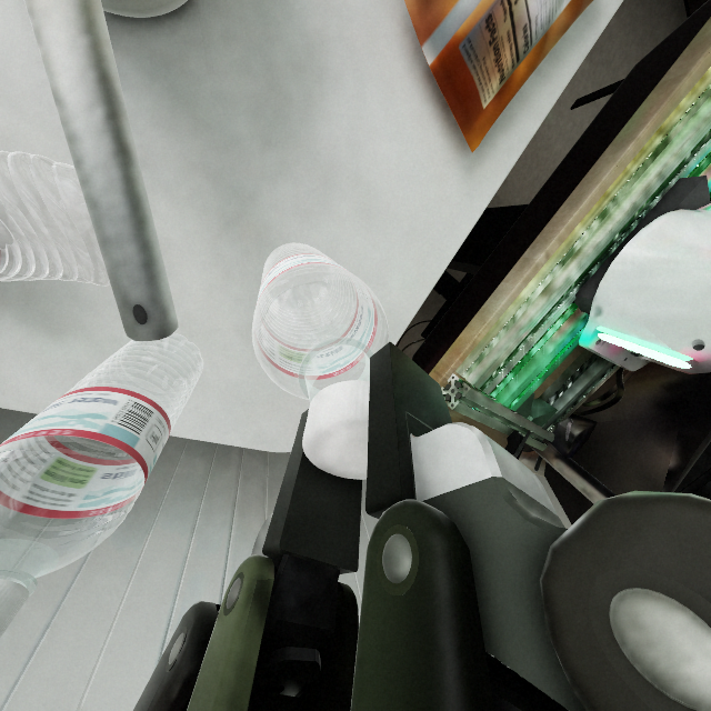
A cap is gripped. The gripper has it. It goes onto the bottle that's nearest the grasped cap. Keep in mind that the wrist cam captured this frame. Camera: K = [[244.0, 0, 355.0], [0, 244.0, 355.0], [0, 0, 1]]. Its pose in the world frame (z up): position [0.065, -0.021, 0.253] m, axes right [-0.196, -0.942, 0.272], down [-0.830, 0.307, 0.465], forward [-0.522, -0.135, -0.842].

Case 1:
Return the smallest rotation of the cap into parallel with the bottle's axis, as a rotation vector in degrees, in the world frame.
[20, 5, 0]
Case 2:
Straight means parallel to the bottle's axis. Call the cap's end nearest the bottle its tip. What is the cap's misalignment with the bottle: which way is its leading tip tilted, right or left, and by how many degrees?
Right, 20 degrees
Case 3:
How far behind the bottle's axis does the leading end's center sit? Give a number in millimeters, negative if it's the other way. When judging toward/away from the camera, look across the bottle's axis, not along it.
-0.3
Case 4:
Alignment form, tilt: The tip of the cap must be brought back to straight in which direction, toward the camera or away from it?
The tip must be brought back 3° away from the camera.
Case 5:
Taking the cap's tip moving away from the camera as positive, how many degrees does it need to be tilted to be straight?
3°
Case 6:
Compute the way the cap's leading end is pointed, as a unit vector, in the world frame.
[0.08, -0.34, -0.94]
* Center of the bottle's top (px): [339, 375]
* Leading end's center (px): [358, 416]
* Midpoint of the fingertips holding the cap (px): [368, 399]
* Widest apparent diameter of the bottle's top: 80 px
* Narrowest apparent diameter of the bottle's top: 65 px
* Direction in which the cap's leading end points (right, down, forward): [0.05, -0.61, 0.79]
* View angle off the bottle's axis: 35 deg
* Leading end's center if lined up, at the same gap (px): [356, 418]
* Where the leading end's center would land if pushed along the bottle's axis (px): [341, 374]
